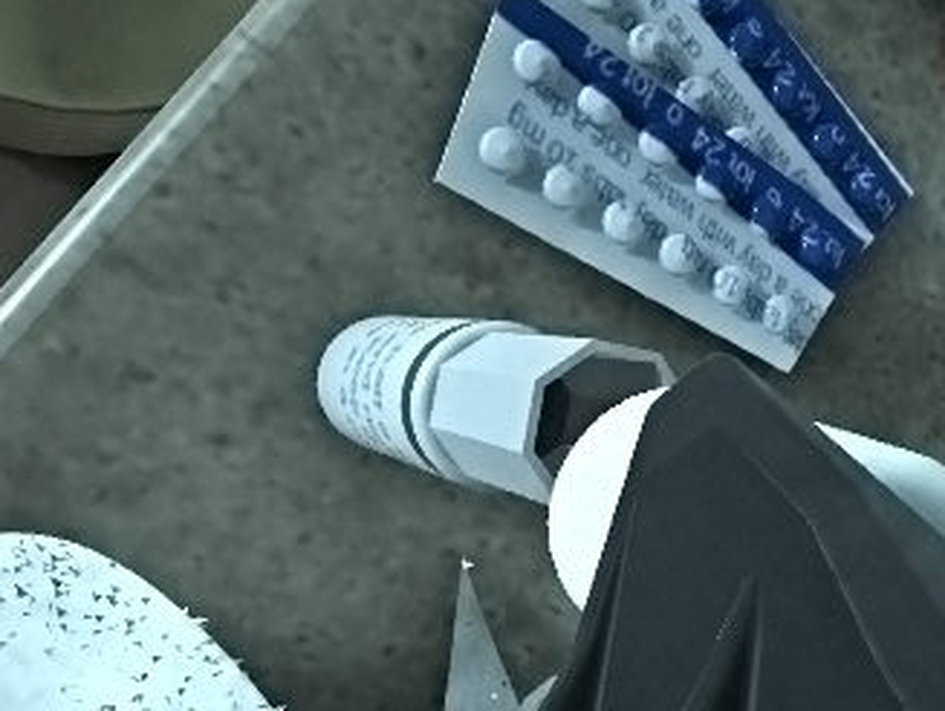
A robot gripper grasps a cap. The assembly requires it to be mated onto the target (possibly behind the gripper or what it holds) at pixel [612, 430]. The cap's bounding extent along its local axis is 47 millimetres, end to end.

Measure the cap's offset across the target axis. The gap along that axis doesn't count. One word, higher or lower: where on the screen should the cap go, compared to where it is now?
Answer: higher
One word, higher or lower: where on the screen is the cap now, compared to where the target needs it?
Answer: lower
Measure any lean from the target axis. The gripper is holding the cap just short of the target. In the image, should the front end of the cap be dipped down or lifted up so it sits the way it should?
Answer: down
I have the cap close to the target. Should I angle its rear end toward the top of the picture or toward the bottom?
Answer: Top
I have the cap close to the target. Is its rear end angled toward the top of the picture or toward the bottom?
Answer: Bottom
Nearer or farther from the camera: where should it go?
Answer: farther
